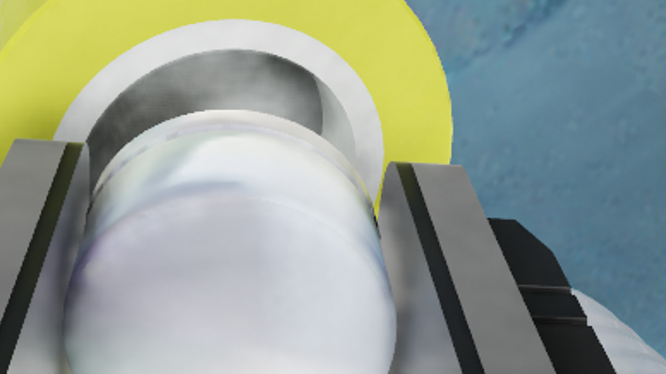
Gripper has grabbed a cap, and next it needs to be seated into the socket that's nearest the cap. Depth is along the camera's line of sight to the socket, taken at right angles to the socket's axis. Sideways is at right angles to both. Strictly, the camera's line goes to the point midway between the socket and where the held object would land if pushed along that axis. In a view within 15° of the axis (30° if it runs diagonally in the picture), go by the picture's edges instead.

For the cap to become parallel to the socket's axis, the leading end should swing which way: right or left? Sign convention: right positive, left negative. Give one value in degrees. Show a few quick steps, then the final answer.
Leading end at (231, 230)
10 mm back along its center line: (230, 284)
If it were straight, that would be at (257, 284)
The difference has a component of 24.3 px left
At about 10.34 px/mm, that's 24.3 / 10.34 = 2.4 mm
Its rear end leans asin(2.4 / 10) = 14° that way, so its leading end points right
Final answer: -14
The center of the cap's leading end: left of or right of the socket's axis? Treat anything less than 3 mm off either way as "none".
none
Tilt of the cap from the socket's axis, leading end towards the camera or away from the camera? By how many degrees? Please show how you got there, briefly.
Leading end at (231, 230)
10 mm back along its center line: (230, 284)
If it were straight, that would be at (257, 284)
The difference has a component of 9.7 px towards the camera
At about 8.34 px/mm, that's 9.7 / 8.34 = 1.2 mm
Its rear end leans asin(1.2 / 10) = 7° that way, so its leading end points away from the camera
Final answer: away, 7°
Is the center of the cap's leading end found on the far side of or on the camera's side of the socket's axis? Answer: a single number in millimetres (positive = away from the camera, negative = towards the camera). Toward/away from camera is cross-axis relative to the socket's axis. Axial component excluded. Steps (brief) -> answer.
Leading end at (231, 230), socket at (220, 180)
Gap along the axis ≈ 5.8 mm
Pushed straight in, it lands at (218, 204)
Its miss has a component of 20.2 px away from the camera
Scale that way ≈ 7.64 px/mm
Offset = 20.2 / 7.64 = 2.6 mm
Final answer: 2.6
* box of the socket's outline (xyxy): [76, 49, 356, 300]
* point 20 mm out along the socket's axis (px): (272, 282)
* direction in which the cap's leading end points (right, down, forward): [0.02, -0.36, 0.93]
